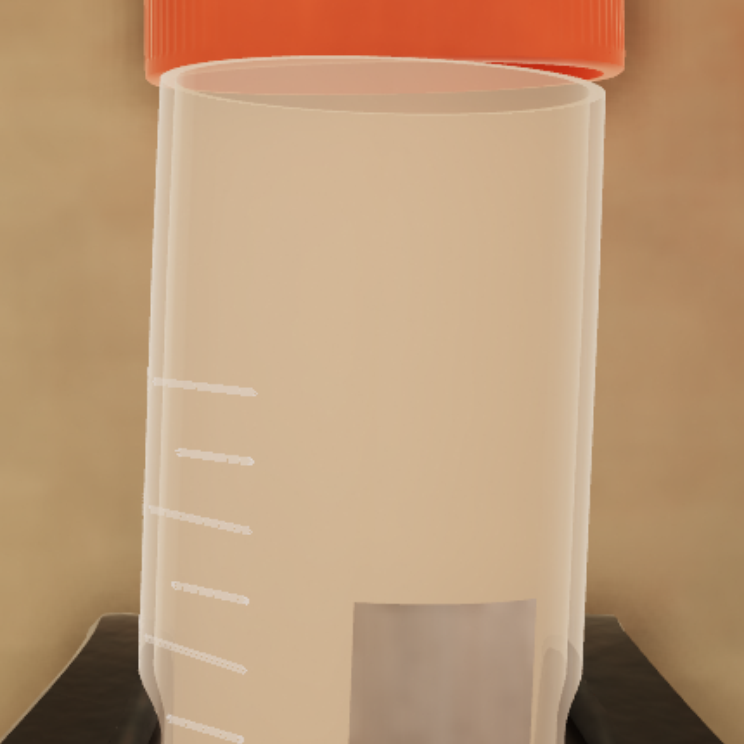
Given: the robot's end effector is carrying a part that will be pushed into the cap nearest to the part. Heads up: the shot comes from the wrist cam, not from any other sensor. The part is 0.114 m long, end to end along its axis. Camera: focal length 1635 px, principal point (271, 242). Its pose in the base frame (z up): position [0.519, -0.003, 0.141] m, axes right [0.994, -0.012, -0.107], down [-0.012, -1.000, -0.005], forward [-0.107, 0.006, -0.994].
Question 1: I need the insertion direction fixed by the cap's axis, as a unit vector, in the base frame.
[0.00, 1.00, 0.03]
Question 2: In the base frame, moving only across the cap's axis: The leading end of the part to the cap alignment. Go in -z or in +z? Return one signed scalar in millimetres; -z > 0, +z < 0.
+10
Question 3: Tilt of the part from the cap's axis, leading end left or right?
right
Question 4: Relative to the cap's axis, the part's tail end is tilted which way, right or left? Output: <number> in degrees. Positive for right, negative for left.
-3.0
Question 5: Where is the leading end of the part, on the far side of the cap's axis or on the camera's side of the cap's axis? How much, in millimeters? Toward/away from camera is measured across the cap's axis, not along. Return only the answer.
camera's side, 10 mm
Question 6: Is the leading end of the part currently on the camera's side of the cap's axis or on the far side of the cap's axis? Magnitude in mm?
camera's side, 10 mm
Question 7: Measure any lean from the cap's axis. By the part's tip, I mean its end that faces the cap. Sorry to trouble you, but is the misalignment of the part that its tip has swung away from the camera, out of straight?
Yes
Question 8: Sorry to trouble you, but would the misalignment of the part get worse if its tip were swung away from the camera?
Yes
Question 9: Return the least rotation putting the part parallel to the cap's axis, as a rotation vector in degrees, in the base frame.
[4, 0, 3]
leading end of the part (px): (380, 89)
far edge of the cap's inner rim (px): (382, 93)
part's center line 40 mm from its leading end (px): (357, 684)
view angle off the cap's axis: 85.9 degrees
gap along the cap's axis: 1 mm
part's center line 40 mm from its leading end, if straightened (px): (388, 676)
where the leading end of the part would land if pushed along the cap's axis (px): (380, 69)
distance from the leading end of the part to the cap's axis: 10 mm
